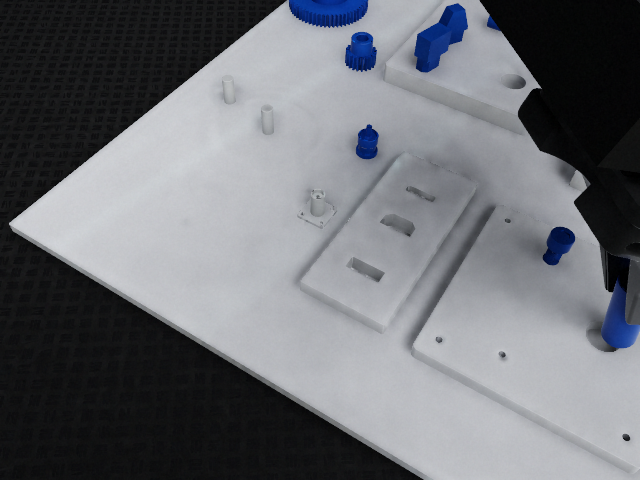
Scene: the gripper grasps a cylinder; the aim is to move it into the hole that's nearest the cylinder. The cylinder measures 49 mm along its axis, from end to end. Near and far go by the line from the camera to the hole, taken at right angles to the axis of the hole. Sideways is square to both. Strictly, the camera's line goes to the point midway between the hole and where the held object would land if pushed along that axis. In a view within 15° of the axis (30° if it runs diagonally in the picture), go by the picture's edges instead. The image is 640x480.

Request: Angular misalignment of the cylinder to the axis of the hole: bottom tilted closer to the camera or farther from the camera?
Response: farther
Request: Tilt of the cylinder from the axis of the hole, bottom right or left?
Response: right
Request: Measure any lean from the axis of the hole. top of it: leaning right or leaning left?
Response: left
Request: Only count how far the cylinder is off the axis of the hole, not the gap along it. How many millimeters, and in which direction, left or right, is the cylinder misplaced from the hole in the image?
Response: 4.6 mm, right
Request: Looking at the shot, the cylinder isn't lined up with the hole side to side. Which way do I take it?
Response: Left
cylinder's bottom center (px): (618, 333)
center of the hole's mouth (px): (603, 336)
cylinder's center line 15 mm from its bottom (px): (624, 318)
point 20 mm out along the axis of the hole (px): (619, 314)
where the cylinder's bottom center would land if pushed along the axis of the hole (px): (614, 338)
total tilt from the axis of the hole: 13 degrees
